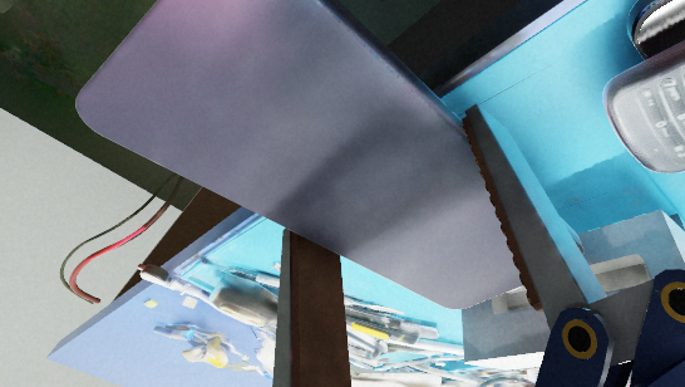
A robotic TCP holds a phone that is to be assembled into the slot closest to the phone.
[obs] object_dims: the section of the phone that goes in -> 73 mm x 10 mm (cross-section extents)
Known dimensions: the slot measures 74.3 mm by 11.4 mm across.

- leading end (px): [516, 278]
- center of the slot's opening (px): [560, 286]
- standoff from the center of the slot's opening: 6 mm
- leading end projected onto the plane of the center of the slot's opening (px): [523, 281]

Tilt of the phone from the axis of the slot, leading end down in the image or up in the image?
down

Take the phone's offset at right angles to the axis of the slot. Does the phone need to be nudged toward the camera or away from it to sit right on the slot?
Toward it

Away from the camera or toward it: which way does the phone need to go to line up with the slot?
toward

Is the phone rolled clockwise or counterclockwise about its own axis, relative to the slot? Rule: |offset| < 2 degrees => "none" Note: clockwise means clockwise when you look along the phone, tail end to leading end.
counterclockwise

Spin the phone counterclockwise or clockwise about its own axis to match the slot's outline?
clockwise

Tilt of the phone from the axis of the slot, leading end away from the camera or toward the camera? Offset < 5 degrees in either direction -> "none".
none
